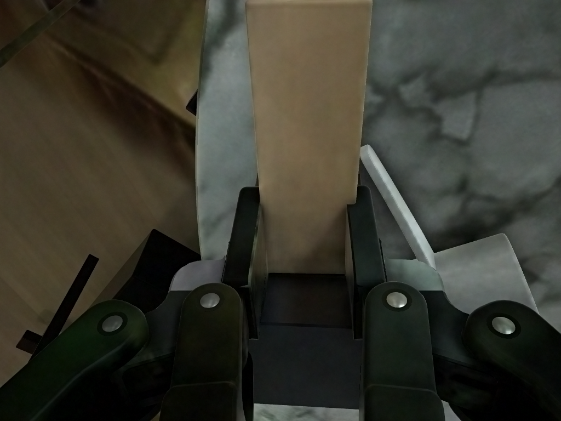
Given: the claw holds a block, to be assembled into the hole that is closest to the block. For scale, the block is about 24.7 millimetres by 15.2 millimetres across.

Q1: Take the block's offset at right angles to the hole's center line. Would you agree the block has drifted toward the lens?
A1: Yes
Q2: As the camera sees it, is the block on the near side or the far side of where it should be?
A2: the near side
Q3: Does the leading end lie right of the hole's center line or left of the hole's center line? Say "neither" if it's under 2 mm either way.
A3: neither
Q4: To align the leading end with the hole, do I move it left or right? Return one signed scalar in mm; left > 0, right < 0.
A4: 0.5
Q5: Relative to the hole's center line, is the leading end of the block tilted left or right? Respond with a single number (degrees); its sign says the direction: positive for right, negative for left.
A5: 0
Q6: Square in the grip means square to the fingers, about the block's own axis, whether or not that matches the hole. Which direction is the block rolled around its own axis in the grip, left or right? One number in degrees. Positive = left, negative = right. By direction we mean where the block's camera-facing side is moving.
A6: 0
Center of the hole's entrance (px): (306, 254)
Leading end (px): (307, 256)
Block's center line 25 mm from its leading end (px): (308, 189)
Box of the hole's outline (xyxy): [261, 235, 349, 276]
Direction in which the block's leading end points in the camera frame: [0.03, 0.78, 0.63]
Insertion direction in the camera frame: [0.03, 0.78, 0.63]
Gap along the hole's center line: 2.9 mm
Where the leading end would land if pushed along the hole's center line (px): (307, 263)
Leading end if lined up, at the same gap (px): (306, 248)
